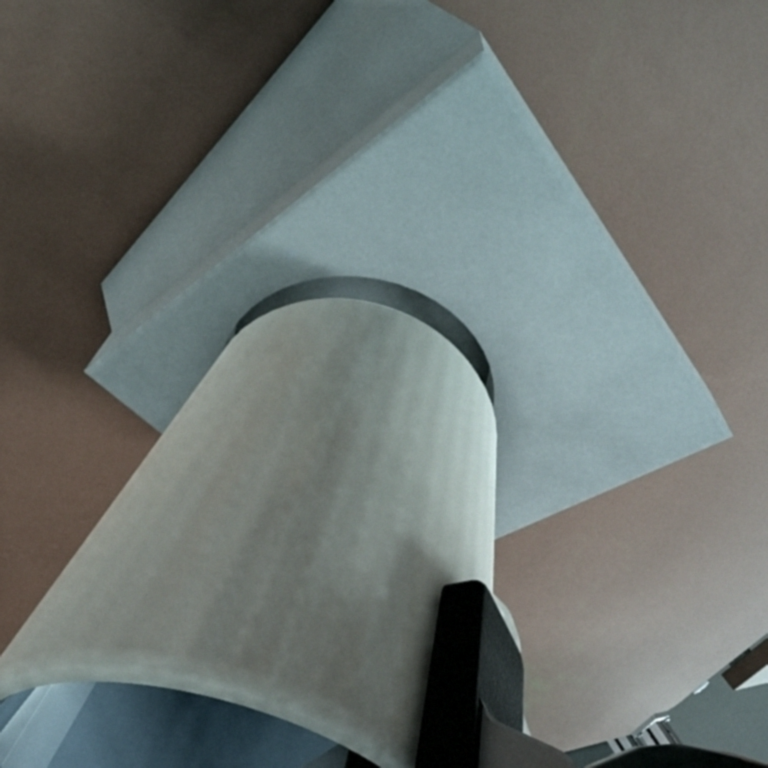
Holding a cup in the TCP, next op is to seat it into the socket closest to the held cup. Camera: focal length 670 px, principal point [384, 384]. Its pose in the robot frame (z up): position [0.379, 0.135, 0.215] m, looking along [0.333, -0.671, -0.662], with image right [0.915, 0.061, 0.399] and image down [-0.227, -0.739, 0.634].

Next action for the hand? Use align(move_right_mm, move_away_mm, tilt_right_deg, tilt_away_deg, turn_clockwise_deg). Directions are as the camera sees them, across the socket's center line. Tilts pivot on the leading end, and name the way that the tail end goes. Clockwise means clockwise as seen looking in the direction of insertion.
align(-0.3, 1.0, 6, 2, 0)
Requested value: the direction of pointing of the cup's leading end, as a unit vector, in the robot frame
[0.55, -0.12, -0.83]
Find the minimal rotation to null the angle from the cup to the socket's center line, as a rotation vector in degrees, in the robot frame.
[2, 6, 1]
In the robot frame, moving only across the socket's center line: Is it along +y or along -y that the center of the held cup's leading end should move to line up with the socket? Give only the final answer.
-y
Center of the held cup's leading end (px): [352, 421]
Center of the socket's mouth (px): [355, 398]
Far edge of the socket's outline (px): [339, 492]
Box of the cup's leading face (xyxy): [218, 295, 493, 520]
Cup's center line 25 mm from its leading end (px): [331, 482]
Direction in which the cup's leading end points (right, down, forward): [0.17, -0.56, 0.81]
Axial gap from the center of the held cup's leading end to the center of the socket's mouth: 11.1 mm
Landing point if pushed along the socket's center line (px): [356, 396]
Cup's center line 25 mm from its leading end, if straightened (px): [341, 486]
